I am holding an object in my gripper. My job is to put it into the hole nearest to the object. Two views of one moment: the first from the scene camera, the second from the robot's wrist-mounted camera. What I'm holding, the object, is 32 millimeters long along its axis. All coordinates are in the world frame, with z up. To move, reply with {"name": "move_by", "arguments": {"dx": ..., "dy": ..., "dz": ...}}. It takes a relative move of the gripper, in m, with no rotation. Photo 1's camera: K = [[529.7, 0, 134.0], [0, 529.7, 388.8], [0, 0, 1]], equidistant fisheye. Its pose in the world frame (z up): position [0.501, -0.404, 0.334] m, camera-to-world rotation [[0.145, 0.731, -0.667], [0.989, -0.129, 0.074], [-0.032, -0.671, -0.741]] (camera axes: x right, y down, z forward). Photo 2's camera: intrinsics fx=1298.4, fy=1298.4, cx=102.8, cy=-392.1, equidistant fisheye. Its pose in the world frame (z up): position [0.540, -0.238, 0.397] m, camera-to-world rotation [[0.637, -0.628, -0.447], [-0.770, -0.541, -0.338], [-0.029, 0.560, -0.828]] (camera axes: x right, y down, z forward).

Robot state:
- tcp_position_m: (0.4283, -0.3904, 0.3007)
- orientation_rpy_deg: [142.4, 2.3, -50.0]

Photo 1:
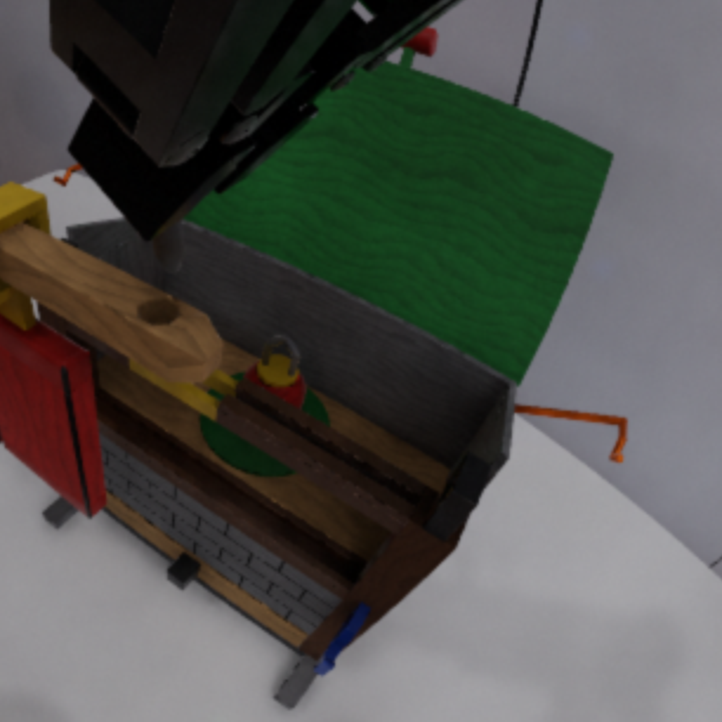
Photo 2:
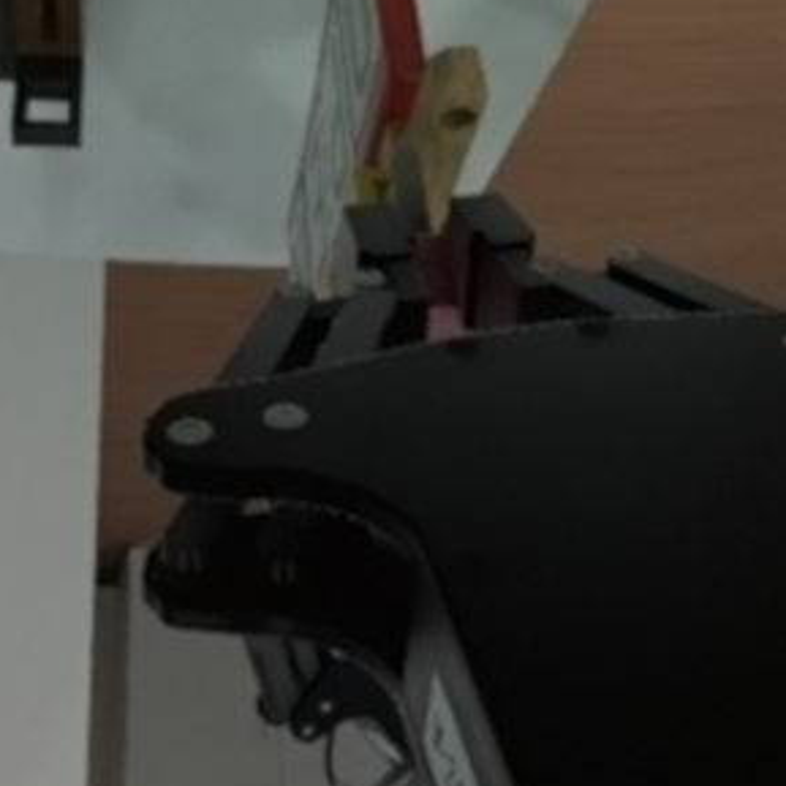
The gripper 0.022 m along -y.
{"name": "move_by", "arguments": {"dx": 0.0000, "dy": -0.0220, "dz": 0.0000}}
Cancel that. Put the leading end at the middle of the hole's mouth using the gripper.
{"name": "move_by", "arguments": {"dx": 0.0085, "dy": -0.0040, "dz": -0.0013}}
